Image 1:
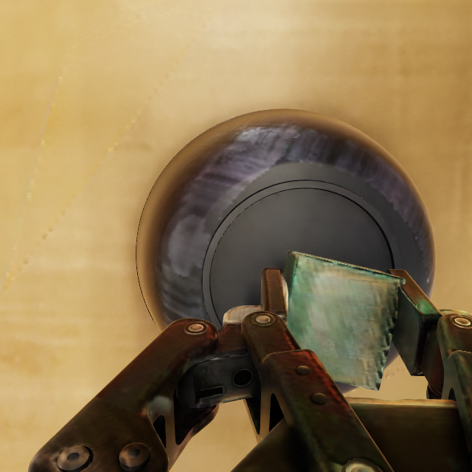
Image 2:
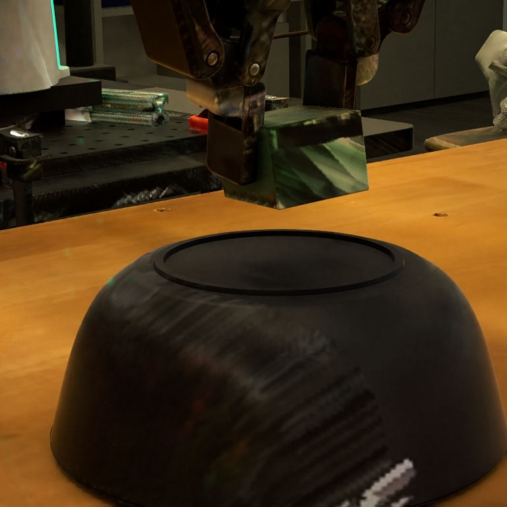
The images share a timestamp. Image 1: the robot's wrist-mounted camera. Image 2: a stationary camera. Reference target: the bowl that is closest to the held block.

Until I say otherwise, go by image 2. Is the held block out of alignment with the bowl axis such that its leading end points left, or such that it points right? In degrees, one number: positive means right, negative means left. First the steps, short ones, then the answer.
Leading end at [295, 194]
20 mm back along its center line: [289, 139]
If it were straight, that would be at [295, 139]
The difference has a component of 5.9 px left
At about 2.82 px/mm, that's 5.9 / 2.82 = 2.1 mm
Its tail end leans asin(2.1 / 20) = 6° that way, so its leading end points right
Answer: 6

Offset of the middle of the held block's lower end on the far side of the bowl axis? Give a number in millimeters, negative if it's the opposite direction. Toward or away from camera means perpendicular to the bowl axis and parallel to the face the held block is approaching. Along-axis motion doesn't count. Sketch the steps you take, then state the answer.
Image 2: leading end at [295, 194], bowl at [276, 262]
Image 1: leading end at [322, 308], bowl at [299, 280]
Let g be the gap along the axis, d the offset away from image 2's camera, and s the offset to the right in image 2
s ≈ 7.0 mm
In image 2 it looks 24.4 mm out along the axis: 0.97 g + 0.26 d = 24.4
In image 1 it looks 0.9 mm across the axis (right is positive): 0.98 d + 0.19 s = 0.9
Solving: g = 25.3 mm, d = -0.4 mm
Answer: -0.4

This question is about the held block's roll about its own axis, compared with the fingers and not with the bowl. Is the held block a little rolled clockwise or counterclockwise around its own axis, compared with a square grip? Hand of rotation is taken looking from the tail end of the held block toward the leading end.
Clockwise

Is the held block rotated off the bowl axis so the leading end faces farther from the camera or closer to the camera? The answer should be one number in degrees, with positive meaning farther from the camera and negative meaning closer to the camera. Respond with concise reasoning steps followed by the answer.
If it were straight, the held block would be seen about 78° from end-on
It's seen about 79° from end-on
Its tail end leans 79 - 78 = 1° farther from the camera, so its leading end points closer to the camera
Answer: -1
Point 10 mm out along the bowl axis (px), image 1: [303, 286]
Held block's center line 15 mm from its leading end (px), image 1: [330, 316]
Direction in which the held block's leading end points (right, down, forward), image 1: [0.02, -0.05, 1.00]
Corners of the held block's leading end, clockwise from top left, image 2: [223, 198], [312, 179], [370, 190], [277, 211]
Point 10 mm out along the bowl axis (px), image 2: [276, 235]
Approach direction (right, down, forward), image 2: [0.01, 0.97, 0.25]
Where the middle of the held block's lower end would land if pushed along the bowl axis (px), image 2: [296, 262]
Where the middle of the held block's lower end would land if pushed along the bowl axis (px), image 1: [310, 291]
